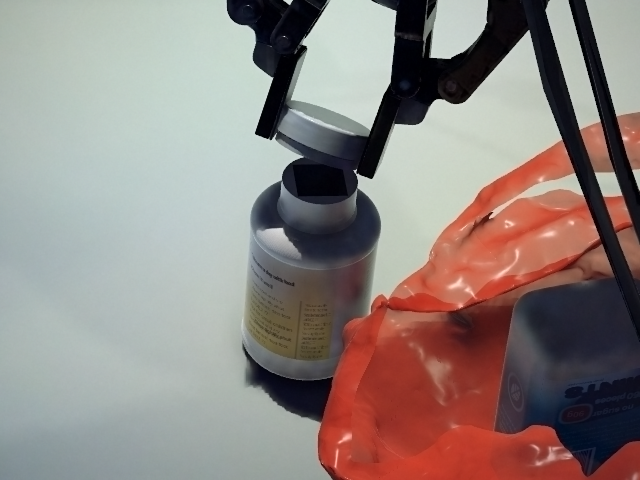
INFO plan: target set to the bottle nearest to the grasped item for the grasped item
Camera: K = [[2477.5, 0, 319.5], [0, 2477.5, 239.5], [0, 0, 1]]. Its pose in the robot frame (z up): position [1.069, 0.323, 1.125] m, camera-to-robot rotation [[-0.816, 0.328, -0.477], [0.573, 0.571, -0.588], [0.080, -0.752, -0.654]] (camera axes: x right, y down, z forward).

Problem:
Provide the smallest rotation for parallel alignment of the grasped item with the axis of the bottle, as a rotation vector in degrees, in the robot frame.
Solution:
[-12, 29, 0]
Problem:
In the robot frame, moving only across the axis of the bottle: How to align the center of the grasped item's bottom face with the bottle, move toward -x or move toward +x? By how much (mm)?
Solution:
3 mm -x
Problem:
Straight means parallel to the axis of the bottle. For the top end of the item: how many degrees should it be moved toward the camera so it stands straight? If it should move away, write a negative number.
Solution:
+28°
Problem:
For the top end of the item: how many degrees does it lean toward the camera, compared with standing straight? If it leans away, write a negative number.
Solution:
-28°
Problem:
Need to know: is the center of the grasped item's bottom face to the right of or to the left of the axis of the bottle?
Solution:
left
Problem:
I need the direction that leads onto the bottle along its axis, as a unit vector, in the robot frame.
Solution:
[0.00, 0.00, -1.00]
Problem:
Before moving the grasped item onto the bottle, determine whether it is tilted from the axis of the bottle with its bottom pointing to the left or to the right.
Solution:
left
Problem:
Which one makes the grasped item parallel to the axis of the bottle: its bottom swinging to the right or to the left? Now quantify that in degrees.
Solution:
15 degrees right
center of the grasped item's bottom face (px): [316, 153]
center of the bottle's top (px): [320, 179]
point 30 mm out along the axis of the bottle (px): [325, 123]
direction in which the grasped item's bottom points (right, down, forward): [-0.35, 0.91, 0.22]
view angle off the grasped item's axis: 79 degrees
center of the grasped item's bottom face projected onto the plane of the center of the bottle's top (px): [313, 180]
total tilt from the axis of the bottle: 31 degrees
